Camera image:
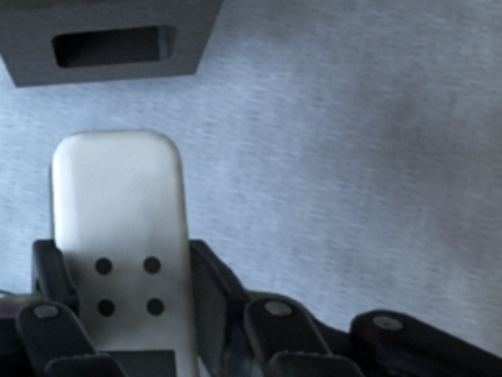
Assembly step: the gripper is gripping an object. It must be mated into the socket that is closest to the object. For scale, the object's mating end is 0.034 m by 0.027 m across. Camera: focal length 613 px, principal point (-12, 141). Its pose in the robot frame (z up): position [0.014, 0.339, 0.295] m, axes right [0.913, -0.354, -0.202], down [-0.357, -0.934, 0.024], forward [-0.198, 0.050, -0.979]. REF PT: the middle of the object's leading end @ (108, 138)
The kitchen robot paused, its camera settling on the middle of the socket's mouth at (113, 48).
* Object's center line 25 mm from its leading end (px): (114, 226)
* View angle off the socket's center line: 68 degrees
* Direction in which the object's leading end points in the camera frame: [-0.02, -0.98, 0.22]
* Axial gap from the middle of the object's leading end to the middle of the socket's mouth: 27.5 mm
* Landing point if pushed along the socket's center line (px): (103, 47)
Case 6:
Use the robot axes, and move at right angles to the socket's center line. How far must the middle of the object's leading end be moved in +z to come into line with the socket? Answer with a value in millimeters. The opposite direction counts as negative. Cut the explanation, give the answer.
-1.5
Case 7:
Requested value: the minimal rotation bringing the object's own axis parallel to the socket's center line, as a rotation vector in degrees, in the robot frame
[-1, 0, 0]
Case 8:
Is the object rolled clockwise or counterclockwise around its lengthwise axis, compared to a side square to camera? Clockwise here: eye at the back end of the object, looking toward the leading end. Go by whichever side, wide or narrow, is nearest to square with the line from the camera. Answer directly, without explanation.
Clockwise
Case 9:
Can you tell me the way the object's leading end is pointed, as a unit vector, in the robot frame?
[0.29, 0.93, -0.24]
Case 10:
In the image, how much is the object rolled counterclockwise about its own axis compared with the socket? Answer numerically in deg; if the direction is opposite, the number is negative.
-10
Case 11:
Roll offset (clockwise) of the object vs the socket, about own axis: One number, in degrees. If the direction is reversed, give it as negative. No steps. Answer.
10
